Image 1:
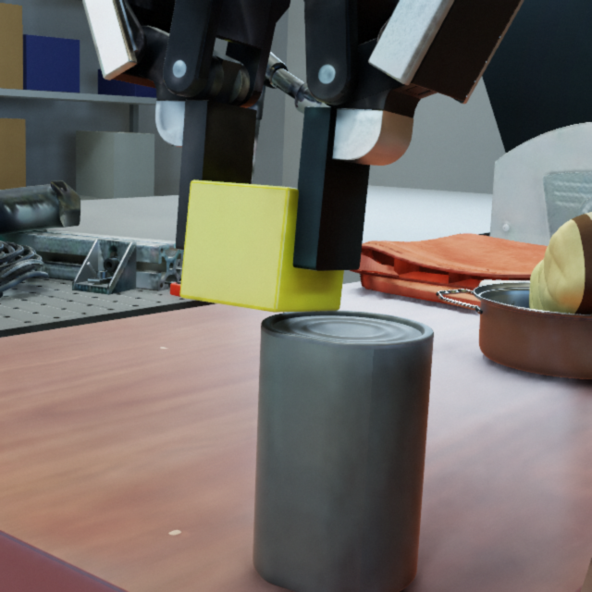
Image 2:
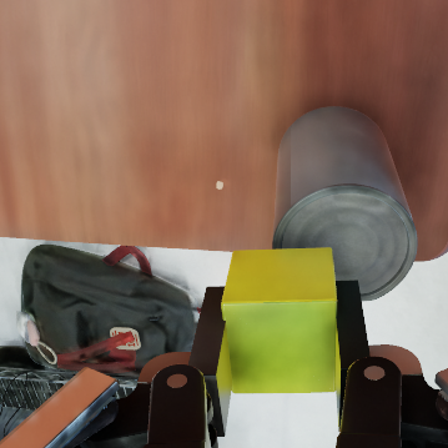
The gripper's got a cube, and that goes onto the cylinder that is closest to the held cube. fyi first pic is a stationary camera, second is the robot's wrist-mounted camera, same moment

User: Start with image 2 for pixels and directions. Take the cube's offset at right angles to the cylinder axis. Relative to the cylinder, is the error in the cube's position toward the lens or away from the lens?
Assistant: Away from the lens
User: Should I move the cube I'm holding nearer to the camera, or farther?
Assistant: I should move it nearer.
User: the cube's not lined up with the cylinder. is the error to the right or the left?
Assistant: to the left
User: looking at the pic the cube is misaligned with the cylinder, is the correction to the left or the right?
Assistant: to the right
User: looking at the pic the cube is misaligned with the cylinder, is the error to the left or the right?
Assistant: to the left
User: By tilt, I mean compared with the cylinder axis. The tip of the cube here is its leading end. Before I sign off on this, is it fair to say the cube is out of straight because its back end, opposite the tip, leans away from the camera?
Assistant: No
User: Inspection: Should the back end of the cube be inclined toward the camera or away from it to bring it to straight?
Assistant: The back end should be inclined 6.6° away from the camera.
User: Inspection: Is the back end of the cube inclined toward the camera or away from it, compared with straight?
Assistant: The back end is inclined 6.6° toward the camera.
